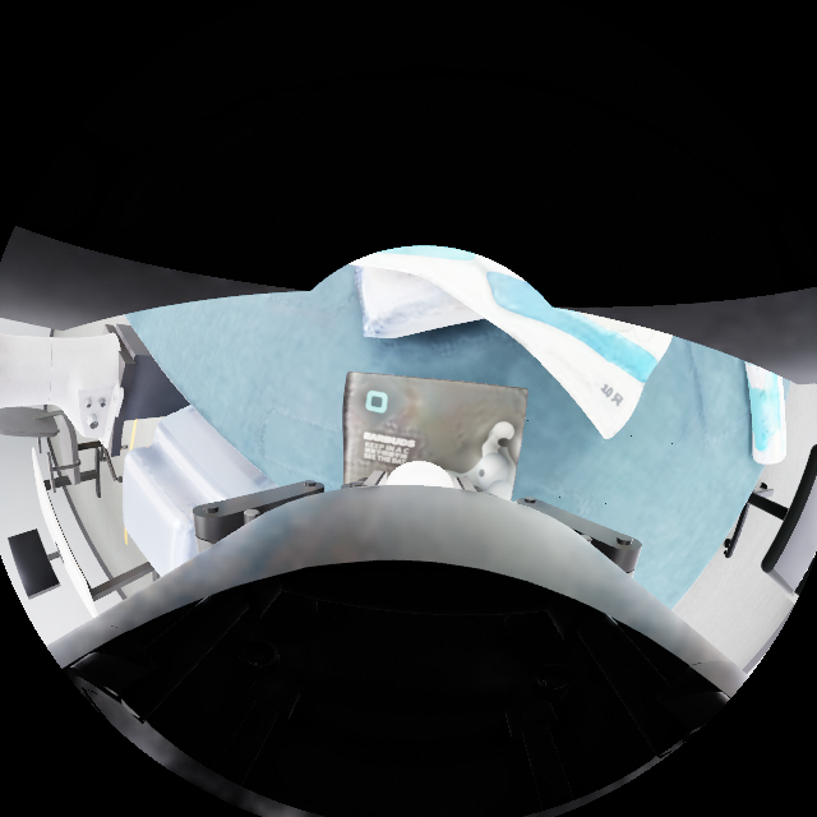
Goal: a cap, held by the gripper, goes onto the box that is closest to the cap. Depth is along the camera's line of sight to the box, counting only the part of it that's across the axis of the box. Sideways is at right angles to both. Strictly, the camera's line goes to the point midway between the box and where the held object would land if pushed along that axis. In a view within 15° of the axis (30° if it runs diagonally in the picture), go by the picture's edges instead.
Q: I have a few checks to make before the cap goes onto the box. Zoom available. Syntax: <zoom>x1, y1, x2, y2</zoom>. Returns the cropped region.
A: <zoom>290, 340, 660, 710</zoom>
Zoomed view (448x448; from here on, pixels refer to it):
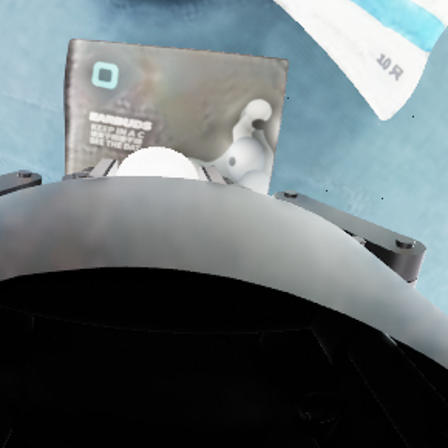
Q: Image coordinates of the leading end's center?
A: (156, 184)
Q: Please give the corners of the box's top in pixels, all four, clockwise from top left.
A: (67, 35), (290, 58), (254, 256), (55, 219)
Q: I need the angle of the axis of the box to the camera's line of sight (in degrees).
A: 17°
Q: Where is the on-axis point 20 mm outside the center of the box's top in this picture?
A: (154, 161)
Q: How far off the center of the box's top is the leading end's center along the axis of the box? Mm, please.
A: Hard to tell from this far: roughly 3 to 22 mm. A closer look would settle it.
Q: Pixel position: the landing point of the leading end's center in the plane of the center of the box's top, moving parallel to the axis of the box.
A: (160, 178)
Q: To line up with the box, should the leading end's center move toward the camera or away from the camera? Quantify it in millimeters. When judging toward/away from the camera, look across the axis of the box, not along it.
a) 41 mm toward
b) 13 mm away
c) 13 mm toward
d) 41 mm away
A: c
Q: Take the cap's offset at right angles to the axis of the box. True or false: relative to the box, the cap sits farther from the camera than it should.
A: True
